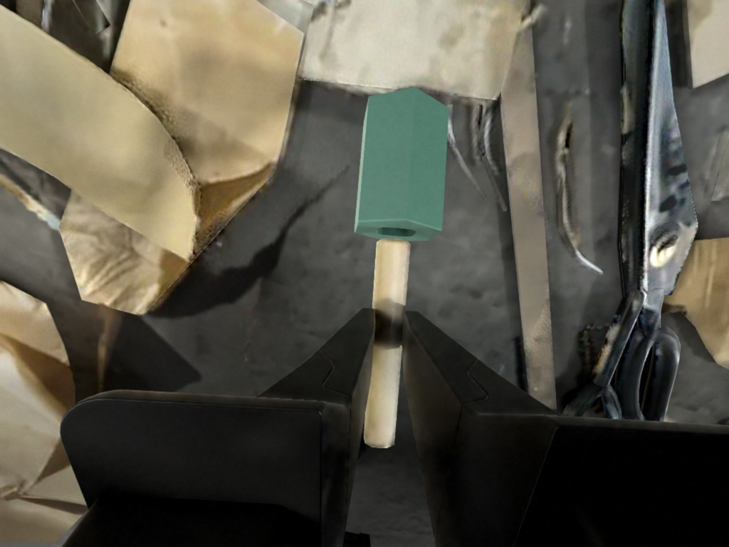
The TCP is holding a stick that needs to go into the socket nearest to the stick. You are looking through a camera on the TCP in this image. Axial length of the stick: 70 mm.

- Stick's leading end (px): (393, 239)
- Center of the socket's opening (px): (395, 232)
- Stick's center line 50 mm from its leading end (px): (382, 386)
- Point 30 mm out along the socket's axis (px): (389, 322)
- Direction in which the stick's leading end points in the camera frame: [0.06, -0.99, -0.16]
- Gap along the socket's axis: 4 mm
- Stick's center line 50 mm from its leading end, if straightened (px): (381, 402)
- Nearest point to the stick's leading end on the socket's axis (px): (394, 243)
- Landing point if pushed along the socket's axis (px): (394, 227)
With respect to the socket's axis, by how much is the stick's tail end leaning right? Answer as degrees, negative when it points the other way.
-0.1
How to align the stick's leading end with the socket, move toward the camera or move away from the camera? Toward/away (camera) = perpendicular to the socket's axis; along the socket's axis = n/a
Away
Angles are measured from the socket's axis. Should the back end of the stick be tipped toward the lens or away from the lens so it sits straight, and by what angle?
Toward the lens, 15.6°
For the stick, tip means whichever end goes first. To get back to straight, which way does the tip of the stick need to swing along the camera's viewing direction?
Away from the camera
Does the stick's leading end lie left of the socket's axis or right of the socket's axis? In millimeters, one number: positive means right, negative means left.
0
